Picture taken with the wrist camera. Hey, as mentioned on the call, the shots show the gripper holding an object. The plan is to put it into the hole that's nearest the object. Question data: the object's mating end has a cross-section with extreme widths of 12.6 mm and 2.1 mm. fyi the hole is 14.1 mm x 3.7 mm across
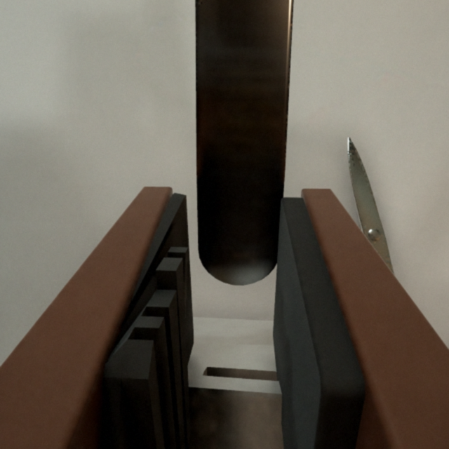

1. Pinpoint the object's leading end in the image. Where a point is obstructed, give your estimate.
(238, 281)

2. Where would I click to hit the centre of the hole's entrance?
(251, 374)

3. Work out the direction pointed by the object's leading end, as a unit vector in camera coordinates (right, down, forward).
[0.00, 0.90, 0.43]

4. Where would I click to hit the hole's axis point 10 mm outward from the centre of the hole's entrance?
(252, 306)

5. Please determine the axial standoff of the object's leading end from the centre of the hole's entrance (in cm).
1.24 cm

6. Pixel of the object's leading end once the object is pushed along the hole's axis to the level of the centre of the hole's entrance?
(237, 358)

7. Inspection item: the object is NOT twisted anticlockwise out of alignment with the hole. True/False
False

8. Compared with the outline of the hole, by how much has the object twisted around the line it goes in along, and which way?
Anticlockwise, 6°.

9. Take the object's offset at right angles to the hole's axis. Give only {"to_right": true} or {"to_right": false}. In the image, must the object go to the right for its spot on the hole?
{"to_right": true}

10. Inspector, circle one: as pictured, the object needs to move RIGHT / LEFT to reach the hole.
Right

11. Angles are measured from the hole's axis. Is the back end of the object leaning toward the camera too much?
Yes

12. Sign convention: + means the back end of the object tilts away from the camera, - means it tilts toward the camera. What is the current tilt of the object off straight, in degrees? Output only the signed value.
-23

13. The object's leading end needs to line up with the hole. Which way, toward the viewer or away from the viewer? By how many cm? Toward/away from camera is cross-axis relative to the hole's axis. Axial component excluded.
toward, 0.67 cm

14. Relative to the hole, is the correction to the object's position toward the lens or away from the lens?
Toward the lens

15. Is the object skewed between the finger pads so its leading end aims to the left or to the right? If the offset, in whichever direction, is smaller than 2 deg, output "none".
none

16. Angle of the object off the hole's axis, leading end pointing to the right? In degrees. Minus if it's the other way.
-1
